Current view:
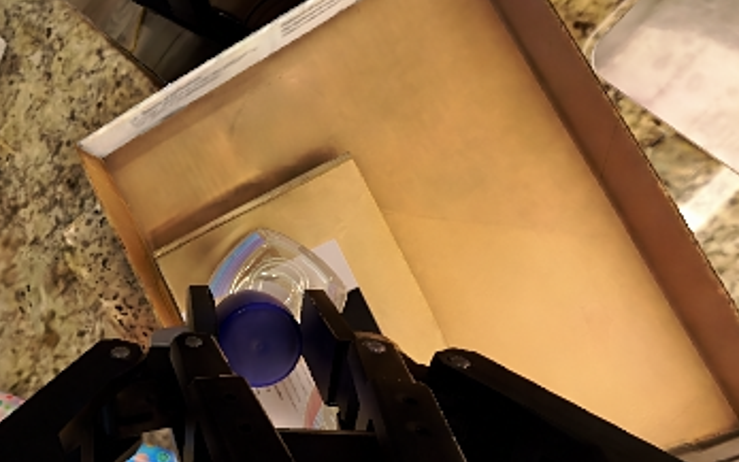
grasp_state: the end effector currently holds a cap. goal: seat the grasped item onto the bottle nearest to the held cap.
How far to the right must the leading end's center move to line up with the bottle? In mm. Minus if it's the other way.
5
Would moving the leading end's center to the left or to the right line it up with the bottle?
Right
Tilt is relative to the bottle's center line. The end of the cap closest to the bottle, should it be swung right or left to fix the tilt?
It should be swung right.
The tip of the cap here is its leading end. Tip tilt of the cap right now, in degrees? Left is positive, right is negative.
+14°
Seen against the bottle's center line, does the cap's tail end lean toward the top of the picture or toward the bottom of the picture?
Down
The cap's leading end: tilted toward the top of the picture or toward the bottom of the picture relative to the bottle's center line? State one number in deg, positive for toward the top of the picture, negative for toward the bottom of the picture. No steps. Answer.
8
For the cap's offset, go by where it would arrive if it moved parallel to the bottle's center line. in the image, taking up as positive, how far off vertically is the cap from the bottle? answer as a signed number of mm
-5 mm
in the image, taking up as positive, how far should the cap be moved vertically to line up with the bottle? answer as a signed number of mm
+5 mm
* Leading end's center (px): [248, 329]
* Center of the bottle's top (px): [265, 310]
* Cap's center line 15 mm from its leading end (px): [255, 340]
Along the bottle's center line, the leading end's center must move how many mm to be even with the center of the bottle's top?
Unclear from nearly end-on: about 12 to 34 mm. A look from the side would settle it.
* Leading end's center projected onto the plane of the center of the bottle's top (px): [252, 323]
